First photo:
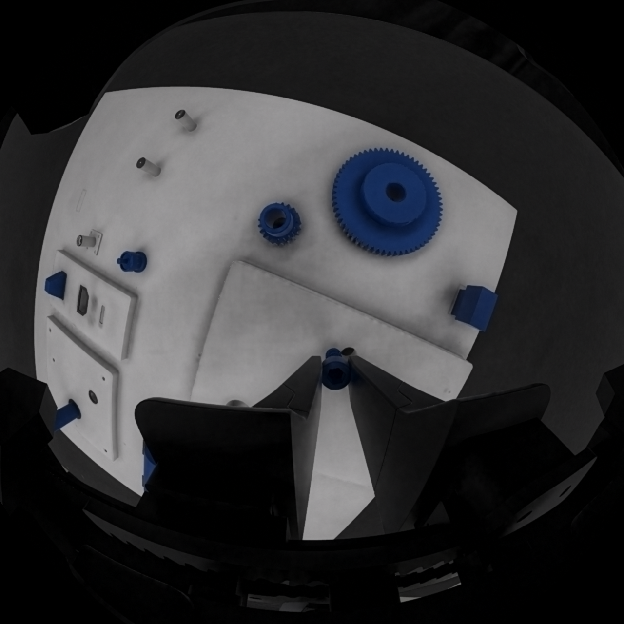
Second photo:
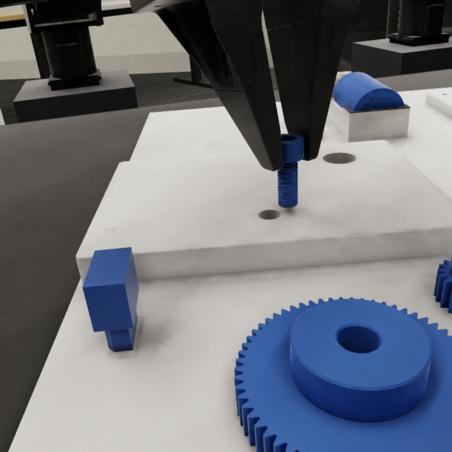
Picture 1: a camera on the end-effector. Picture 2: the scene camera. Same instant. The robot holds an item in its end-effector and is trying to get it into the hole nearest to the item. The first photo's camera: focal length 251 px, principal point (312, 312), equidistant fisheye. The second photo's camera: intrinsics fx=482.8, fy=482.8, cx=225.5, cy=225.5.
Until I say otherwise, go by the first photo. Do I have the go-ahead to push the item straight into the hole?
Not yet. Shift the item 8 mm right and 3 mm away from the camera. Then slide it straight in.
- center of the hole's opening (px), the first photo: (348, 355)
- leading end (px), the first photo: (333, 355)
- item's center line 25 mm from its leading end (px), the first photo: (335, 373)
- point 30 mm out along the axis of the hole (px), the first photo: (356, 377)
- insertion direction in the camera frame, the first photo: [0.04, -0.13, 0.99]
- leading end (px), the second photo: (288, 204)
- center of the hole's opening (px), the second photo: (269, 214)
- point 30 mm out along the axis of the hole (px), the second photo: (266, 144)
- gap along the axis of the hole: 3 mm
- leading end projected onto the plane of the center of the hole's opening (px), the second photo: (288, 210)
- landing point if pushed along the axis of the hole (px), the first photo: (333, 353)
